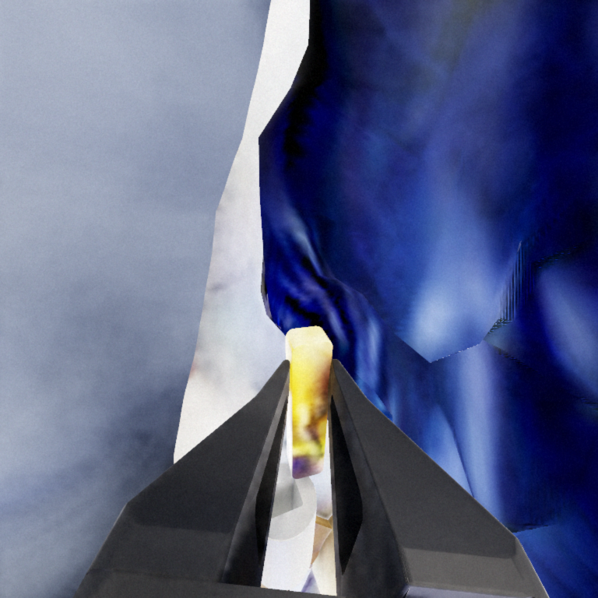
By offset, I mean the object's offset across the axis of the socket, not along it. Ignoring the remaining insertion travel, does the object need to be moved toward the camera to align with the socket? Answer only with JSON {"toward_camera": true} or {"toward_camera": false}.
{"toward_camera": true}
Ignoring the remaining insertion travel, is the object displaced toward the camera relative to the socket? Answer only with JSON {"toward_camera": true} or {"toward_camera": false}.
{"toward_camera": false}
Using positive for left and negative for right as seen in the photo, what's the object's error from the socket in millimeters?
-11.9 mm
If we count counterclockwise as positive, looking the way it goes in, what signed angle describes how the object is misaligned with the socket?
-7°
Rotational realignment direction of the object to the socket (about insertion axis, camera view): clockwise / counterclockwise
counterclockwise
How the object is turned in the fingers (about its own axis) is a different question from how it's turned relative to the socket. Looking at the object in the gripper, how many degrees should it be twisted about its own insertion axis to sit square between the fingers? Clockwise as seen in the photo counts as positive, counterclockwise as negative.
17°
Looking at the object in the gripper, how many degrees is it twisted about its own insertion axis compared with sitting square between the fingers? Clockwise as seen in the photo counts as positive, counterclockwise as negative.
-17°
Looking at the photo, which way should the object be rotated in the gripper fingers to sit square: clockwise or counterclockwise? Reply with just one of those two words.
clockwise
